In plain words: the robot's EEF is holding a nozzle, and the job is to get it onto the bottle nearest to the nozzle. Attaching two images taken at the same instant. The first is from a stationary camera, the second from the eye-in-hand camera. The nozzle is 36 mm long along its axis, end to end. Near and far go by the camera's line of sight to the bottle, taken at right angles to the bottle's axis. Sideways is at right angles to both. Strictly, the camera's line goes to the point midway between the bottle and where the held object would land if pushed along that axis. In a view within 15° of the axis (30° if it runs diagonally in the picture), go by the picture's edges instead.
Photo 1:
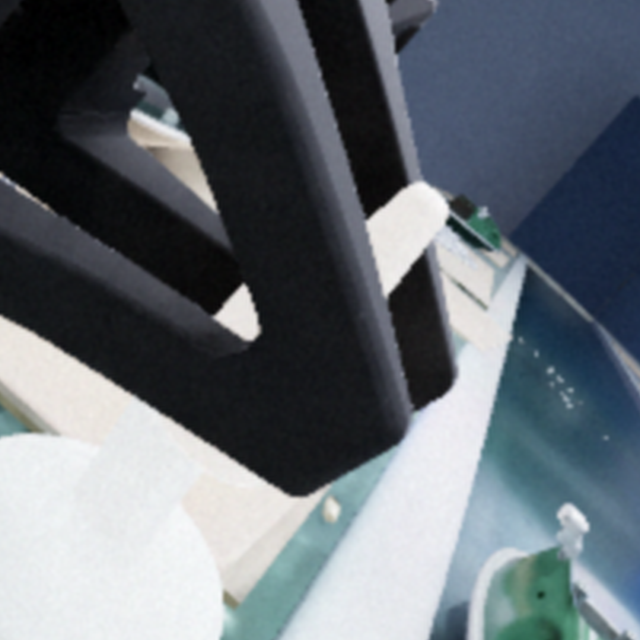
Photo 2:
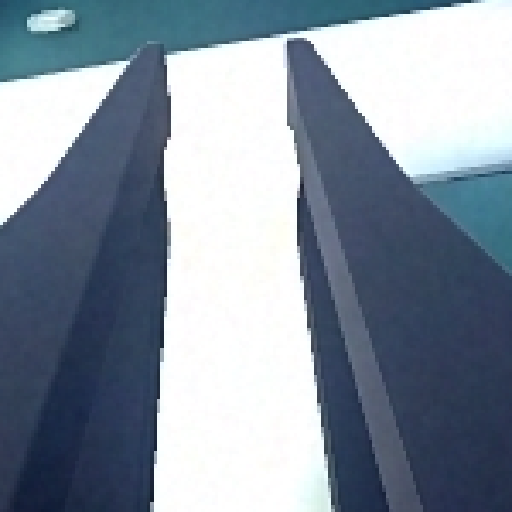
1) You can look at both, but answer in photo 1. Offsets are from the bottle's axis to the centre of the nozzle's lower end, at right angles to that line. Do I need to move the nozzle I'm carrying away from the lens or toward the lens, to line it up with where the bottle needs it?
I need to move it away from the lens.
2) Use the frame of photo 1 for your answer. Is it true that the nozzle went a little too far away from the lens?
No
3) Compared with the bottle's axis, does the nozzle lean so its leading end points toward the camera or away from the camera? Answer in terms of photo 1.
Away
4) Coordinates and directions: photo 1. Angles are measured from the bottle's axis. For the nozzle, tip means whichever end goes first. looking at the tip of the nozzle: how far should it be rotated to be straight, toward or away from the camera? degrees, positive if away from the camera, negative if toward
-8.4°
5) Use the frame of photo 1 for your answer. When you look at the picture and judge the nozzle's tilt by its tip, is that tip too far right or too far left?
The tip is too far left.
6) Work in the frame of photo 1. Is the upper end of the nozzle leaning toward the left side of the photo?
No
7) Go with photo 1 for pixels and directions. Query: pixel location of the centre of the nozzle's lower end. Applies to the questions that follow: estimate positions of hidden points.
[218, 426]
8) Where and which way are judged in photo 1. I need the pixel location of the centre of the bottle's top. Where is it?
[183, 415]
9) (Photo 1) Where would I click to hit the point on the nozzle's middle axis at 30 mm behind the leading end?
[397, 242]
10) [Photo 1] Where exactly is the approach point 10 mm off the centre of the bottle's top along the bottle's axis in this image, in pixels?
[229, 353]
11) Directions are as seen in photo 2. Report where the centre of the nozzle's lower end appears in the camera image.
[234, 231]
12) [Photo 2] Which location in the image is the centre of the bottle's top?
[207, 290]
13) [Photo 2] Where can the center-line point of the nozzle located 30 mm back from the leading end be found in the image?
[221, 98]
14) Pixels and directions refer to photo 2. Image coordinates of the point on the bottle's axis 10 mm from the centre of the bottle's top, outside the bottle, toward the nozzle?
[192, 264]
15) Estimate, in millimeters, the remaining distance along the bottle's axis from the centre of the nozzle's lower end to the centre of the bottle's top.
4 mm
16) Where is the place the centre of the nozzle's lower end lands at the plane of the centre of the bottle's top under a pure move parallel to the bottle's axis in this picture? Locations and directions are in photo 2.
[240, 243]
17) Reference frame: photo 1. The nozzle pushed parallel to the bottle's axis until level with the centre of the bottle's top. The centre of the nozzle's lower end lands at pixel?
[199, 452]
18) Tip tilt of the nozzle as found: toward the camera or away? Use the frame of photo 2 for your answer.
As found, the tip is tilted 2.0° toward the camera.
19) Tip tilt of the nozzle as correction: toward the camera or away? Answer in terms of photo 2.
As correction, the tip should be tilted 2.0° away from the camera.
